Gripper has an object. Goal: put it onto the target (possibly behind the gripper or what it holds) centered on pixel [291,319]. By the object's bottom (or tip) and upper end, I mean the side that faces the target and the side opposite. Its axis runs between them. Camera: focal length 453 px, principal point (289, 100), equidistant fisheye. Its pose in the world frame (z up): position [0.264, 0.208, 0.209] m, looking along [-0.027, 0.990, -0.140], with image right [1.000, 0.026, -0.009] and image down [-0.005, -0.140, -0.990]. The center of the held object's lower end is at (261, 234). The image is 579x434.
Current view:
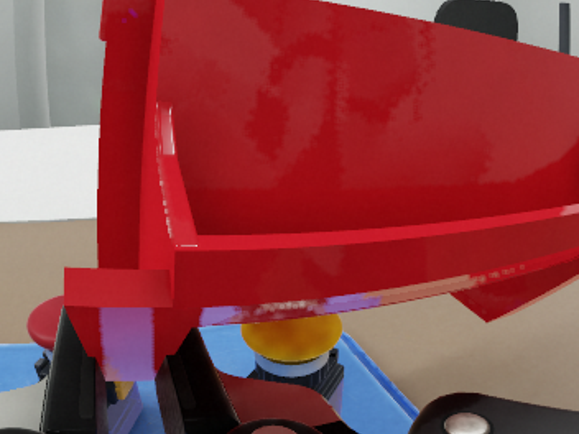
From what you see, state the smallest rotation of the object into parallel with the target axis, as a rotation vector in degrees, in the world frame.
[1, -8, 0]

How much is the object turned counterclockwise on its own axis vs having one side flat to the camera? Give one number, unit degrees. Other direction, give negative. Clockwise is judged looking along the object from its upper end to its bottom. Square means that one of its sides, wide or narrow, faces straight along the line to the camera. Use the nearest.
20

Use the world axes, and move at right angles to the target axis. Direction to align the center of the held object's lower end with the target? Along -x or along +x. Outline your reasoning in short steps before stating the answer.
Move right ≈ 10.3 mm, along [1.00, 0.06, 0.00]
Move to the far side ≈ -0.6 mm, along [-0.06, 1.00, 0.00]
x: 10.3 × 1.0 + -0.6 × -0.06 = 10.3 mm
Answer: +x

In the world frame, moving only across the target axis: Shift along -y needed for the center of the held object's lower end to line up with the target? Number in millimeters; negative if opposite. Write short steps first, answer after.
Move right ≈ 10.3 mm, along [1.00, 0.06, 0.00]
Move to the far side ≈ -0.6 mm, along [-0.06, 1.00, 0.00]
y: 10.3 × 0.06 + -0.6 × 1.0 = 0.0 mm
Answer: 0.0

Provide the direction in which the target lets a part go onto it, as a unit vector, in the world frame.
[0.00, 0.00, -1.00]

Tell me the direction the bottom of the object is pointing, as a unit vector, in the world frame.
[-0.13, -0.01, -0.99]

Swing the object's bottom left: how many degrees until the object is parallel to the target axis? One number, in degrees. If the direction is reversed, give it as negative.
-8

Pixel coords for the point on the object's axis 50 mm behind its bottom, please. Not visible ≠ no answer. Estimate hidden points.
(278, 96)

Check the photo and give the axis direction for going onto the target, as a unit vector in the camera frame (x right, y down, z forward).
[0.01, 0.99, 0.14]

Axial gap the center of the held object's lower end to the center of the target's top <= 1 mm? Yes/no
no

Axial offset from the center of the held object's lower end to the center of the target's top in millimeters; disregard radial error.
37.5 mm

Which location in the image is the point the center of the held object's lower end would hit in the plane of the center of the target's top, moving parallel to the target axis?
(264, 318)

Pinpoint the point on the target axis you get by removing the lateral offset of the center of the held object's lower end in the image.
(290, 234)
